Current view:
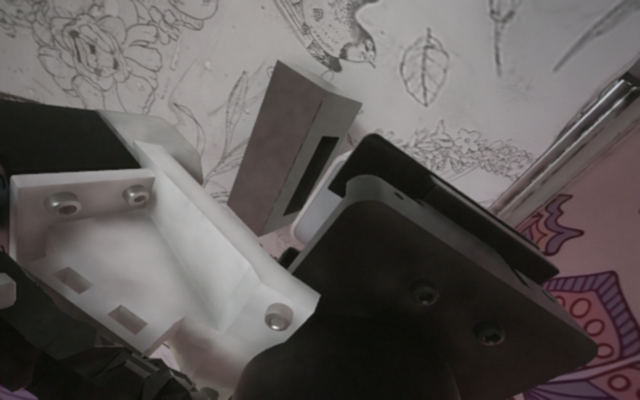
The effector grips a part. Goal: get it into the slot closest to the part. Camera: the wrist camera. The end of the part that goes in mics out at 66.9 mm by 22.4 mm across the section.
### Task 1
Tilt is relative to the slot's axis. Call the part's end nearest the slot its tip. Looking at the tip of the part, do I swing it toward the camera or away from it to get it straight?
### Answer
Away
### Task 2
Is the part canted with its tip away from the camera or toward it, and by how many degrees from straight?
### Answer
Tip toward the camera, 13°
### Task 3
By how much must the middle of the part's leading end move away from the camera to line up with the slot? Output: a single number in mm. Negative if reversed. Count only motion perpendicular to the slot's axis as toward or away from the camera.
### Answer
+18.6
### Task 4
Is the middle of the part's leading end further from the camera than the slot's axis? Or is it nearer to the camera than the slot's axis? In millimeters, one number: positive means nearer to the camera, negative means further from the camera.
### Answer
+18.6
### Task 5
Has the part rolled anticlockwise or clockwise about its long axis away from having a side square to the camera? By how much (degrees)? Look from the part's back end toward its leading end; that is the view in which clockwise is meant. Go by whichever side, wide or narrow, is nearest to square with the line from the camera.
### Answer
Anticlockwise, 26 deg
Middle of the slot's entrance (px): [310, 178]
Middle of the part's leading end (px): [317, 191]
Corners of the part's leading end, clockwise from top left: [337, 153], [348, 149], [302, 218], [287, 231]
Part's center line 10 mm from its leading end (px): [329, 200]
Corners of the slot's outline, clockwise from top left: [322, 135], [340, 137], [300, 210], [282, 216]
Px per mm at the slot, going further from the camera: 0.6
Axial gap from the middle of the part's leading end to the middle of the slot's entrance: 18.0 mm
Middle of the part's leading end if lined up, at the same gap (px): [328, 193]
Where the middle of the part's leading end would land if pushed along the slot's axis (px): [297, 174]
